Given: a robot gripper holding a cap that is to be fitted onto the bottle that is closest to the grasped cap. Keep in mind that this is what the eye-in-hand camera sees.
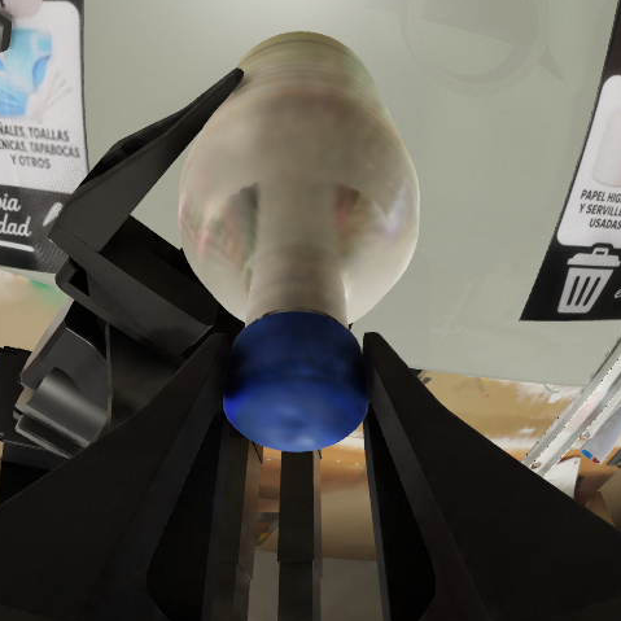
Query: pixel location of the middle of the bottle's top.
(296, 347)
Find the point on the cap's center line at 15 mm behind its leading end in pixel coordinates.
(295, 415)
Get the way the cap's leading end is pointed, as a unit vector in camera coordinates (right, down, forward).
[-0.01, -0.42, 0.91]
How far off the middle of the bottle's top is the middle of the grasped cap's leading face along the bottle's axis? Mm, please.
5.9 mm
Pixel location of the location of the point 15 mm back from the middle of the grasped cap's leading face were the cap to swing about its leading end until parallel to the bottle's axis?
(294, 416)
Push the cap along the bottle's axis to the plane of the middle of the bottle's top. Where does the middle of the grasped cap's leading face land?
(296, 342)
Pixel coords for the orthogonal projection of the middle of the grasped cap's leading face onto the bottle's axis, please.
(295, 366)
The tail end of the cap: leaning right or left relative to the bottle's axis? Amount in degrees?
Right, 1°
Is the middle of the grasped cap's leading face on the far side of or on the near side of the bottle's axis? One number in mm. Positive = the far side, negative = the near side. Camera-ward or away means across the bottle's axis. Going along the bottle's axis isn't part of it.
-1.7
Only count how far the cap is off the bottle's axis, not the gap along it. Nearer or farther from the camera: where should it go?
farther
